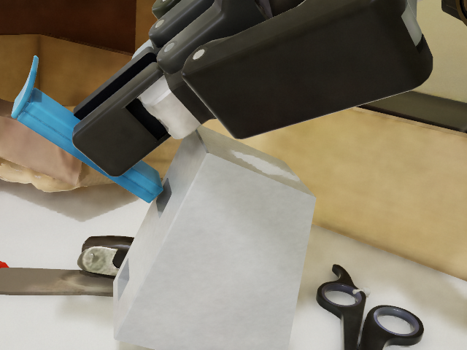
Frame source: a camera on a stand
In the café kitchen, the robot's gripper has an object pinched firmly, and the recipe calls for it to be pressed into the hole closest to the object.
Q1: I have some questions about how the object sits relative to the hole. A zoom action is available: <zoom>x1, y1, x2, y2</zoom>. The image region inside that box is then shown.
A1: <zoom>20, 90, 190, 260</zoom>
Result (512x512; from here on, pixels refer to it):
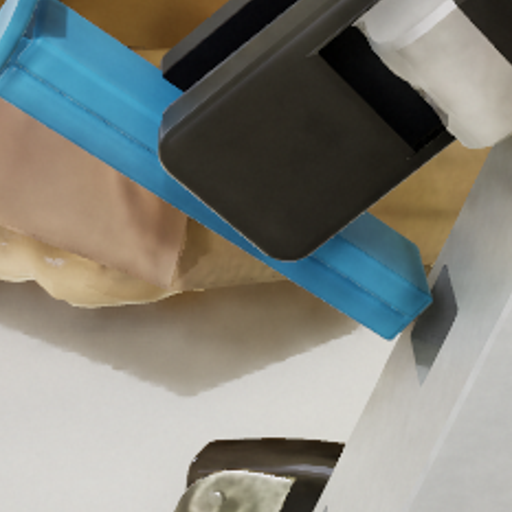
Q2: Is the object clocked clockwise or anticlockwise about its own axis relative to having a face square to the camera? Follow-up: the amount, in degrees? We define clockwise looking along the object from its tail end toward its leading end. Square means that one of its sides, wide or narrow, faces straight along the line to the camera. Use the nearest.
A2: 22° clockwise
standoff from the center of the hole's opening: 2.9 mm
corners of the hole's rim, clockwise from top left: (445, 261), (459, 311), (420, 389), (409, 334)
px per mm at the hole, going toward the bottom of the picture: 8.2
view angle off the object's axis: 64°
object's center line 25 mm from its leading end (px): (245, 186)
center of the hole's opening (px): (433, 323)
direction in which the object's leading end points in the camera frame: [0.66, 0.52, 0.54]
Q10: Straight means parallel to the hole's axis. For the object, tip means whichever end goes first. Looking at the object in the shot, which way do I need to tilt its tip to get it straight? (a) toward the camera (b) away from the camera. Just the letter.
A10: a
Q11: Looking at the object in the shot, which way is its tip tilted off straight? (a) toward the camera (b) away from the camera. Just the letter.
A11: b
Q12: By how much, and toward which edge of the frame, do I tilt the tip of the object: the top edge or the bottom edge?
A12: 12° toward the top edge
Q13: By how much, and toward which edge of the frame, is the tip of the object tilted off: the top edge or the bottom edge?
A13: 12° toward the bottom edge
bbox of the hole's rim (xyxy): [409, 261, 459, 389]
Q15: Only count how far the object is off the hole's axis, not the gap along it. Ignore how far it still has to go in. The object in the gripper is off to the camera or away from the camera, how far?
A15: Away from the camera, 6.7 mm.
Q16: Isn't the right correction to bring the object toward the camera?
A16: Yes
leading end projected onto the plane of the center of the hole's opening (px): (427, 302)
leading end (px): (406, 294)
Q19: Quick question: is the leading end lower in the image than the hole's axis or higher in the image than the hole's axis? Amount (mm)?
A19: 2.2 mm higher
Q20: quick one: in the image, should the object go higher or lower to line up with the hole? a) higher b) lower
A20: b
